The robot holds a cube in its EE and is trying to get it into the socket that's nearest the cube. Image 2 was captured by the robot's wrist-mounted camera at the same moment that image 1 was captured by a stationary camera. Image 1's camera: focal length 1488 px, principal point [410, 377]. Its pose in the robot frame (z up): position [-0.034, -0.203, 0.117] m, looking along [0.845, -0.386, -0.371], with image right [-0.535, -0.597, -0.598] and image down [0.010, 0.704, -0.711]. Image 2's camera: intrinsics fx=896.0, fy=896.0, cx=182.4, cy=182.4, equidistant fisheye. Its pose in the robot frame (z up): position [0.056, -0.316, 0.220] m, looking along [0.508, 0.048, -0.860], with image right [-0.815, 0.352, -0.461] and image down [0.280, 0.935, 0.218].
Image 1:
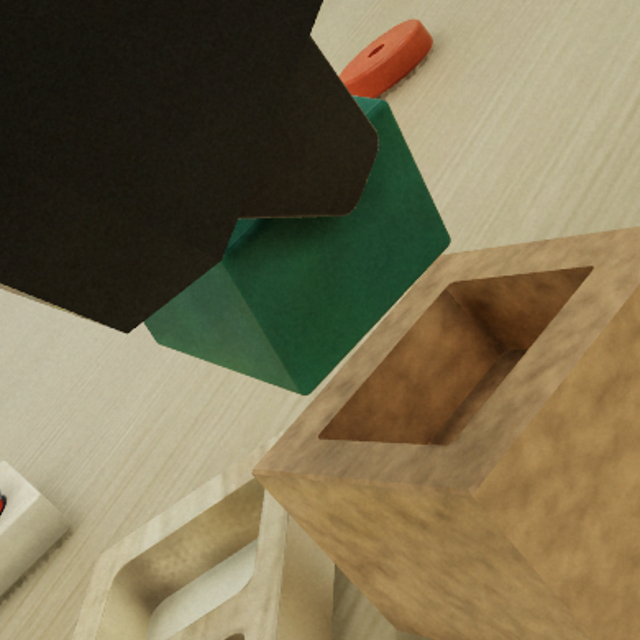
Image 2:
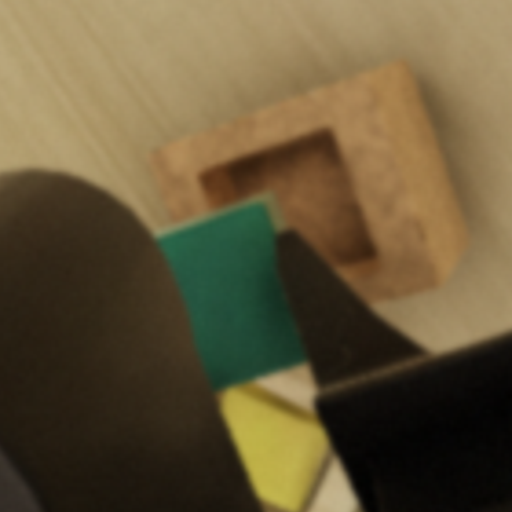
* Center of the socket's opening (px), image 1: [450, 355]
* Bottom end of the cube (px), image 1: [303, 296]
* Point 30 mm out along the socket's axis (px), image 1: [318, 195]
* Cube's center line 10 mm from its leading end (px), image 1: [273, 242]
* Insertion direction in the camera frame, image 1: [0.60, 0.71, 0.37]
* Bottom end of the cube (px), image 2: [225, 284]
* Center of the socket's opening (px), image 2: [287, 220]
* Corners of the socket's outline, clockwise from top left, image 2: [196, 172], [331, 125], [382, 270], [245, 306]
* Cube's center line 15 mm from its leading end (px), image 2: [215, 299]
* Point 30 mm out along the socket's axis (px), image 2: [232, 258]
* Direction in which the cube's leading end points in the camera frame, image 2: [0.18, -0.08, 0.98]
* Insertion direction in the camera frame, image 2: [0.46, -0.22, 0.86]
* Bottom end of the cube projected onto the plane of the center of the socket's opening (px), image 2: [259, 259]
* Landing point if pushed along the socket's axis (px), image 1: [383, 390]
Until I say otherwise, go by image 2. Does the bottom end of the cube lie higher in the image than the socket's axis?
No
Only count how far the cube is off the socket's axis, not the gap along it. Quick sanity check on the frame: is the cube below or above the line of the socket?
Below
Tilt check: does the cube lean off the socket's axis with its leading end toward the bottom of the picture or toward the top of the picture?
Down
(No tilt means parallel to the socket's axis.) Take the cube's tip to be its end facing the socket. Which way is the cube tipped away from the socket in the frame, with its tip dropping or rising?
dropping
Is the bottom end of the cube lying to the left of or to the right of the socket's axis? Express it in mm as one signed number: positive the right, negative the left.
-6.4
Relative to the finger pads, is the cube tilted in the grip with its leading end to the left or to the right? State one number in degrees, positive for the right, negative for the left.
-1
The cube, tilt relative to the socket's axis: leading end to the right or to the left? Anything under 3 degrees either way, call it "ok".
Left
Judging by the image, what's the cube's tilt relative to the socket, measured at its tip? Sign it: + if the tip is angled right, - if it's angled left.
-17°
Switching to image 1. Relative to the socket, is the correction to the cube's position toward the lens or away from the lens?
Toward the lens
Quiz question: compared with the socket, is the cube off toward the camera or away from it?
Away from it
